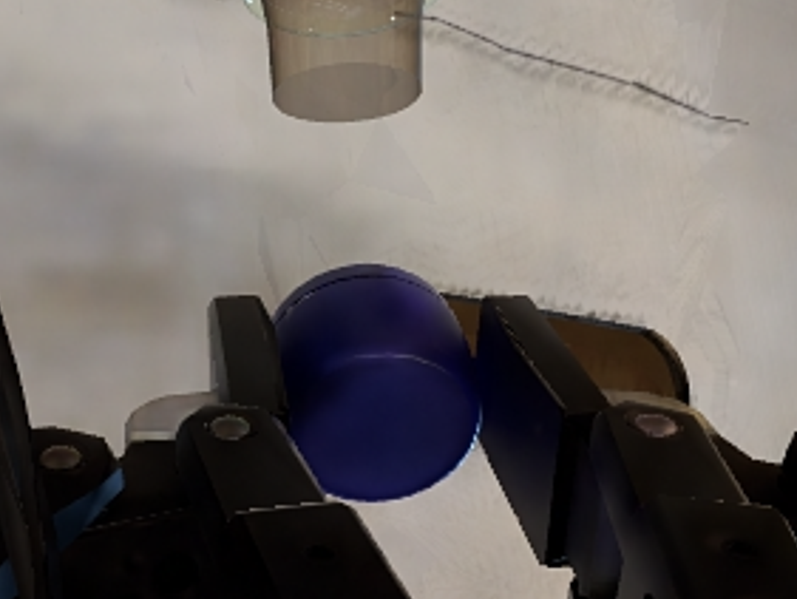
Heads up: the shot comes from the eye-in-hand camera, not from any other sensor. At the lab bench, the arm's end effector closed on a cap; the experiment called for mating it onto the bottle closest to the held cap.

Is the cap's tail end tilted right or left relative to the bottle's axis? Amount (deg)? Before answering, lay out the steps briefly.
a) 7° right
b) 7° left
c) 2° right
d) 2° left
Leading end at (358, 342)
20 mm back along its center line: (378, 423)
If it were straight, that would be at (363, 472)
The difference has a component of 16.1 px right
At about 6.93 px/mm, that's 16.1 / 6.93 = 2.3 mm
Its tail end leans asin(2.3 / 20) = 7° that way, so its leading end points left
Answer: a

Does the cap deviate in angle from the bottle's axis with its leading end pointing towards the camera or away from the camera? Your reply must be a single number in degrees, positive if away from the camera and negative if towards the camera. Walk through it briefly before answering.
If it were straight, the cap would be seen about 78° from end-on
It's seen about 36° from end-on
Its tail end leans 78 - 36 = 42° towards the camera, so its leading end points away from the camera
Answer: 42

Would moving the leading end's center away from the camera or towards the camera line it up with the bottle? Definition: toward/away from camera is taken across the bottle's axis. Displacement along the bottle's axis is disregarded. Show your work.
Leading end at (358, 342), bottle at (346, 95)
Gap along the axis ≈ 37.0 mm
Pushed straight on, it lands at (350, 122)
Its miss has a component of 27.1 px away from the camera
Scale that way ≈ 2.49 px/mm
Offset = 27.1 / 2.49 = 10.9 mm
Answer: towards
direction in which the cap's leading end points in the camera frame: [0.00, -0.52, 0.86]
